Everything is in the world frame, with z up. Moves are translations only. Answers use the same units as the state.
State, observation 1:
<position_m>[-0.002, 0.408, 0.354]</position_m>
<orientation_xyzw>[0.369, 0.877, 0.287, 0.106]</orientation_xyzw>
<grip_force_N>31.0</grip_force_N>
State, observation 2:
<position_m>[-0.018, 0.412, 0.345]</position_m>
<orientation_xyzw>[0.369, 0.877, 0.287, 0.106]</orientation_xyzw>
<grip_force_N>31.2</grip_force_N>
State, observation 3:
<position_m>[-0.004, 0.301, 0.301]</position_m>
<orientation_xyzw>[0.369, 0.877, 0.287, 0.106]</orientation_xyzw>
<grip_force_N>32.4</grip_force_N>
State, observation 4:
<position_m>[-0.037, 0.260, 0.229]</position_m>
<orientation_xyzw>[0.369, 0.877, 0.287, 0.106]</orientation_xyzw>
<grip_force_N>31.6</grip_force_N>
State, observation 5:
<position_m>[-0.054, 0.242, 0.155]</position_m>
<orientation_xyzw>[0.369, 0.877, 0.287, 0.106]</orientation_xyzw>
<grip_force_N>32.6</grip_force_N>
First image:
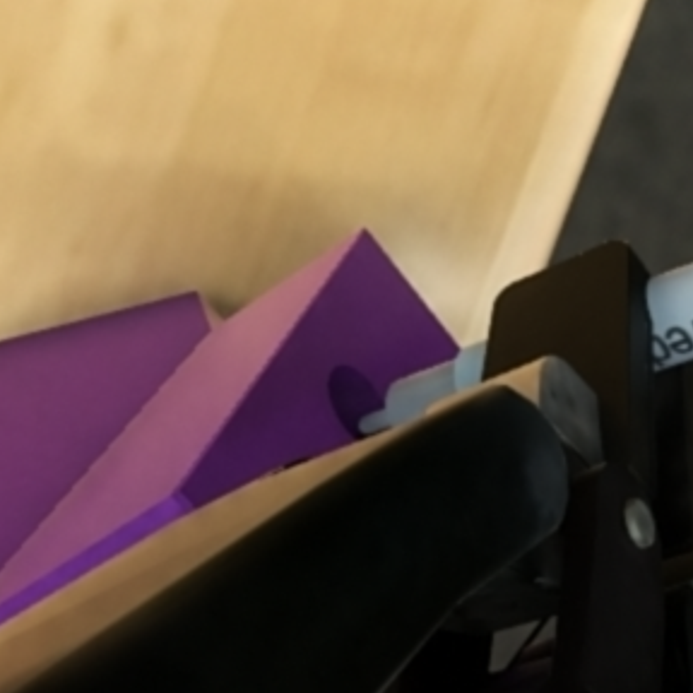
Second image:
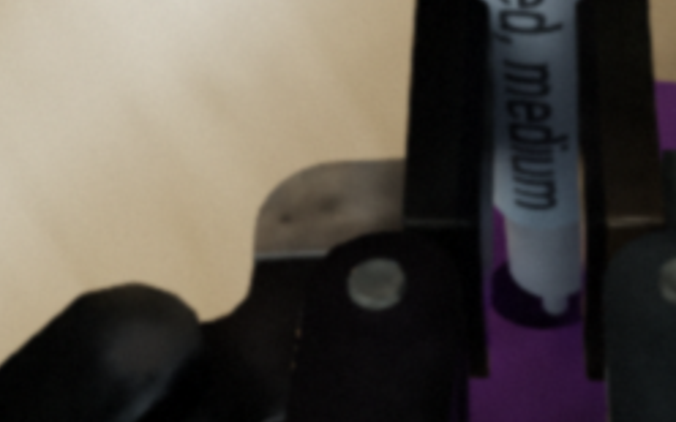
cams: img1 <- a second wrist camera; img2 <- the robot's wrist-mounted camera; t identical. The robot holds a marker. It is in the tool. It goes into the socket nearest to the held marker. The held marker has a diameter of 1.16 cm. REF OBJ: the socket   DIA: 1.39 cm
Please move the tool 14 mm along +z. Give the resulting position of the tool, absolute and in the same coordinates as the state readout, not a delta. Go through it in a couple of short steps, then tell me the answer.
Now at [-0.054, 0.242, 0.155]
Move by [0.000, 0.000, 0.014]
x: -0.054 + 0.000 = -0.054
y: 0.242 + 0.000 = 0.242
z: 0.155 + 0.014 = 0.169
=> [-0.054, 0.242, 0.169]
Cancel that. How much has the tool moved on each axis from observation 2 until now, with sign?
[-0.036, -0.170, -0.190]
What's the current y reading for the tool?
0.242 m
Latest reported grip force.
32.6 N
